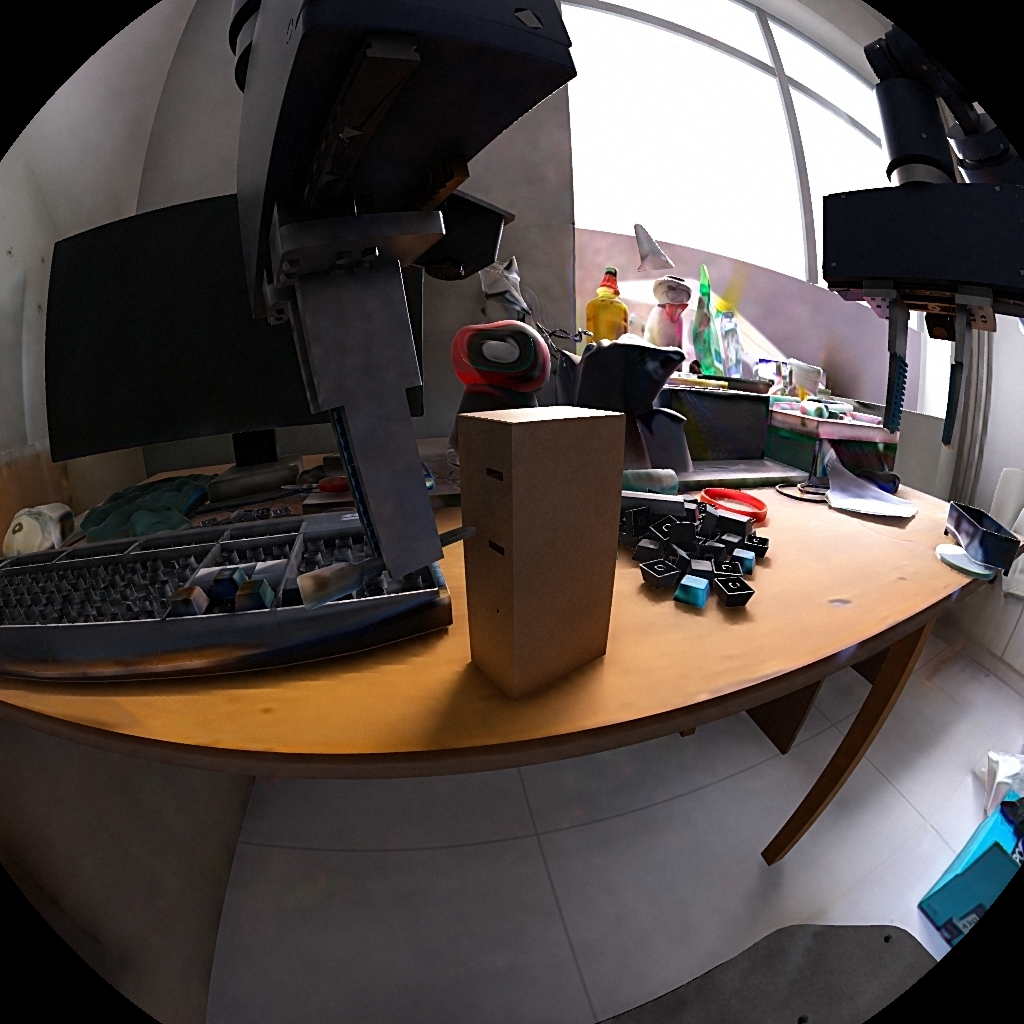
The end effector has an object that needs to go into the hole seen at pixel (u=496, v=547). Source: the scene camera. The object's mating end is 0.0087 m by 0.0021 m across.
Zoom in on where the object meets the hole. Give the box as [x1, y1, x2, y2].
[430, 470, 530, 570]
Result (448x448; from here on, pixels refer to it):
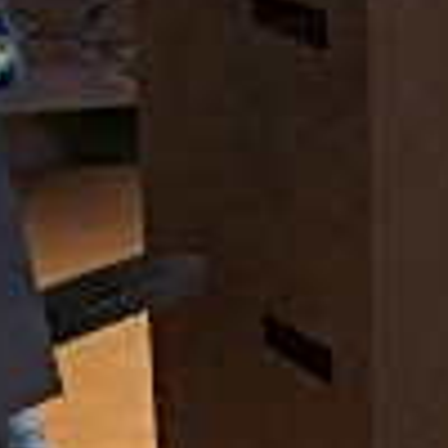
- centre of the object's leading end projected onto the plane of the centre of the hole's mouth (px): (239, 251)
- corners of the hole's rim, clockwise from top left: (262, 310), (333, 351), (333, 386), (263, 344)
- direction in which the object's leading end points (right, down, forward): [0.80, -0.29, 0.53]
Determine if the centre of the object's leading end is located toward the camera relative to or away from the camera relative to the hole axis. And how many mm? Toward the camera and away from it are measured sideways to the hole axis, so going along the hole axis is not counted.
away, 4.7 mm
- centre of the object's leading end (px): (194, 262)
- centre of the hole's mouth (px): (297, 347)
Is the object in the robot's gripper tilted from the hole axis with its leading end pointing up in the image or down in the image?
up
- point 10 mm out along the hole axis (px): (178, 381)
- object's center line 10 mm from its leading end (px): (77, 305)
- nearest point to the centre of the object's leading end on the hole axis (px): (251, 361)
